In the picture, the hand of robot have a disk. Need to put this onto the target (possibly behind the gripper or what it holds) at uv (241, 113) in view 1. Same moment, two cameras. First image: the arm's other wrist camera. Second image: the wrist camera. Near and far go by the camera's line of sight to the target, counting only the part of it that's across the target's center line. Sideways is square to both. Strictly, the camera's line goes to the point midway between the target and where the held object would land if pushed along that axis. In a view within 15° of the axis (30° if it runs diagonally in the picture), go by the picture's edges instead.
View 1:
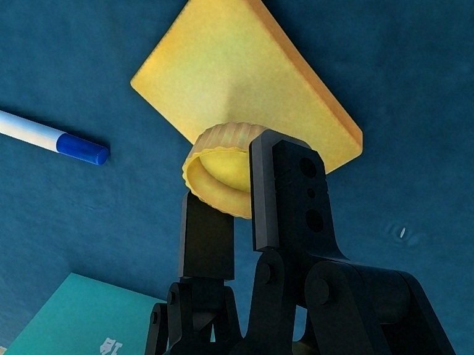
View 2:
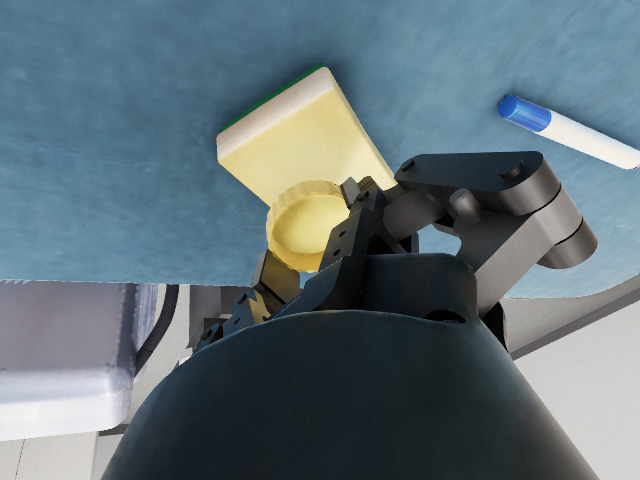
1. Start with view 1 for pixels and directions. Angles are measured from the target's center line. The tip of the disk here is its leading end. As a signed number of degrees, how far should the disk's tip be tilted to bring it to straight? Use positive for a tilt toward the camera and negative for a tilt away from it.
-15°
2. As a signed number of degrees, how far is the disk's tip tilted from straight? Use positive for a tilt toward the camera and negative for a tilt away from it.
+15°
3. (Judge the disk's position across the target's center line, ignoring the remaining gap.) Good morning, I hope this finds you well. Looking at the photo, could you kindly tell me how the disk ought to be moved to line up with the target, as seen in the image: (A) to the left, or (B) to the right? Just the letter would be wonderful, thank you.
A
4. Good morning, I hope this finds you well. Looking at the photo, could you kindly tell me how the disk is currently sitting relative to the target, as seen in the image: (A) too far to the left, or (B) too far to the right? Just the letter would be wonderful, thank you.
B
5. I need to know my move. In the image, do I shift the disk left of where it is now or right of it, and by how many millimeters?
Left of it, 12.9 mm
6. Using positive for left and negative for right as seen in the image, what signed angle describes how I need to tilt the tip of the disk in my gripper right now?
-10°
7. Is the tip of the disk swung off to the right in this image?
No.
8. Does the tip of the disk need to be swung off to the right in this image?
Yes.
